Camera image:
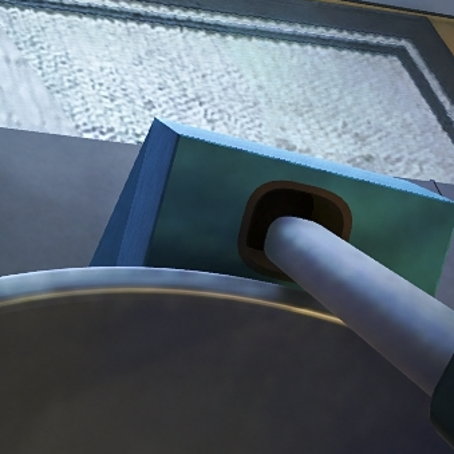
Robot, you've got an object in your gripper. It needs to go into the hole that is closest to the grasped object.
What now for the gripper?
It's lined up and straight, so guide it straight in.
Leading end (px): (294, 242)
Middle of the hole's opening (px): (295, 232)
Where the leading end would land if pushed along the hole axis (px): (293, 241)
